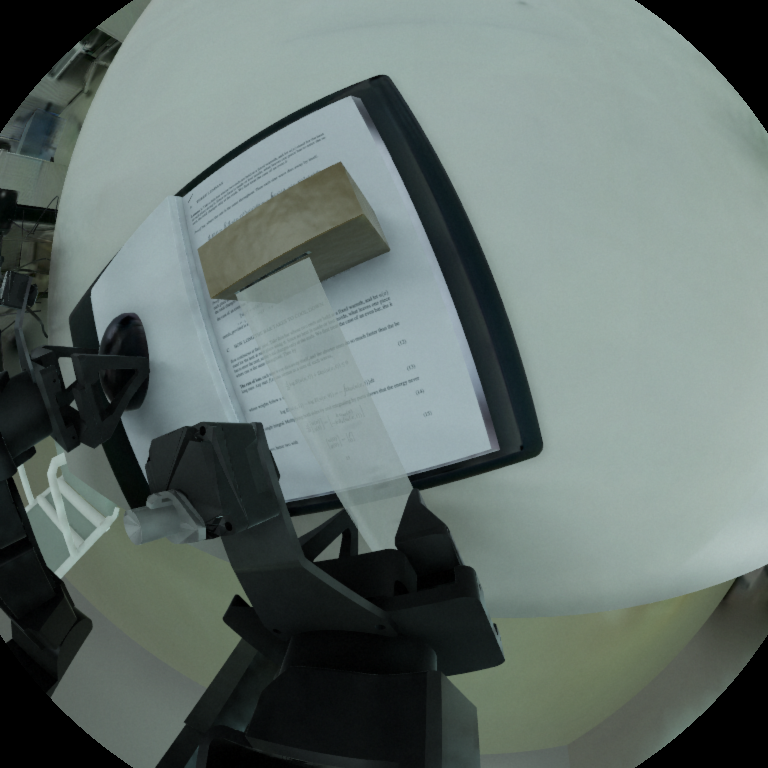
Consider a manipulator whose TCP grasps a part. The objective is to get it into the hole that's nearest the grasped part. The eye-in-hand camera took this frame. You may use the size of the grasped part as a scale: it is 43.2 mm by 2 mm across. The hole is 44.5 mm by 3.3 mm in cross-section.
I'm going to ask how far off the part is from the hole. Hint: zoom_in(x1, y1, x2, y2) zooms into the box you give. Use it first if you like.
zoom_in(130, 210, 510, 590)
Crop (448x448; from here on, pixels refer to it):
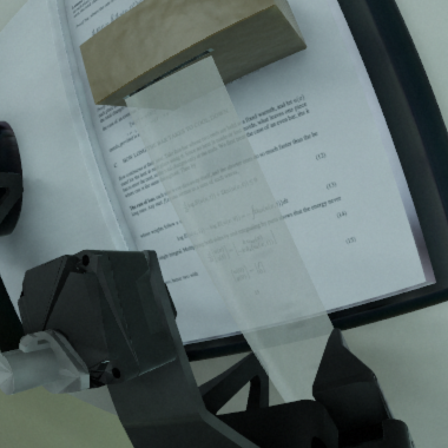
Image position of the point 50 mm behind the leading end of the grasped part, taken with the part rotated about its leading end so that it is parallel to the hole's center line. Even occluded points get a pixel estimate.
[205, 183]
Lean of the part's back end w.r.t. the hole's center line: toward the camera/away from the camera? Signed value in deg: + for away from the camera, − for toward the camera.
7
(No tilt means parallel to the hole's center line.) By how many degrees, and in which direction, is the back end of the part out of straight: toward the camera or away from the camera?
7°, away from the camera
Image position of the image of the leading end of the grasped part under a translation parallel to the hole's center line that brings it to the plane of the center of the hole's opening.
[165, 74]
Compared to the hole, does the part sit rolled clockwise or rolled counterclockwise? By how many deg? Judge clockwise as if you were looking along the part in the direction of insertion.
clockwise, 12°
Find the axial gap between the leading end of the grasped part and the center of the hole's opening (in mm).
1 mm
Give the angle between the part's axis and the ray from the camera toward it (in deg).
78°
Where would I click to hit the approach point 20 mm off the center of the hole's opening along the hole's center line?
[179, 115]
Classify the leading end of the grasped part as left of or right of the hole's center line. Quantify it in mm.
0 mm
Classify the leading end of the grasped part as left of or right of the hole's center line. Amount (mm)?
0 mm
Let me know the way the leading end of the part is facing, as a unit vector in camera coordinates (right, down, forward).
[-0.39, -0.89, -0.25]
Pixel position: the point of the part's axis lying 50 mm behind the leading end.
[212, 180]
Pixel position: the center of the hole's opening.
[165, 74]
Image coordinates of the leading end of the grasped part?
[166, 77]
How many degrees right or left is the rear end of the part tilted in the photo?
4° right.
